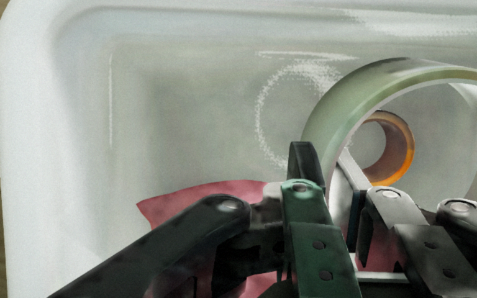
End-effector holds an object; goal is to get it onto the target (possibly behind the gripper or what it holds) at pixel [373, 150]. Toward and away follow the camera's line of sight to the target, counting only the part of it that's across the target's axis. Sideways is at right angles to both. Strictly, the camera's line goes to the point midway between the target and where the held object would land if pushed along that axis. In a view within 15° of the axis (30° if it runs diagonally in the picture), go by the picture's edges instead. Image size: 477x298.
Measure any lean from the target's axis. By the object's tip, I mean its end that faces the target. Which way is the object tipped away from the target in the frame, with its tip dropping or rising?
rising
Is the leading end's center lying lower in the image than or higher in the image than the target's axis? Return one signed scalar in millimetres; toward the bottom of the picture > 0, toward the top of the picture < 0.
-0.5
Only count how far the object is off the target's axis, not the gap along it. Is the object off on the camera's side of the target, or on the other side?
the camera's side
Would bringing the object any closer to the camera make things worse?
Yes
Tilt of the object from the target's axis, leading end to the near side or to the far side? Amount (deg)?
4° to the far side
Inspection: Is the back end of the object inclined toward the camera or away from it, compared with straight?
The back end is inclined 4° toward the camera.
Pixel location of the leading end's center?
[394, 158]
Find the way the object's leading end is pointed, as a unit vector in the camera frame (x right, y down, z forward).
[-0.01, -0.26, 0.96]
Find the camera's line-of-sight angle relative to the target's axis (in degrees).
26
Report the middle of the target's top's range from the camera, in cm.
25.9 cm
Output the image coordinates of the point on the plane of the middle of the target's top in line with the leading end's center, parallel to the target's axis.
[355, 140]
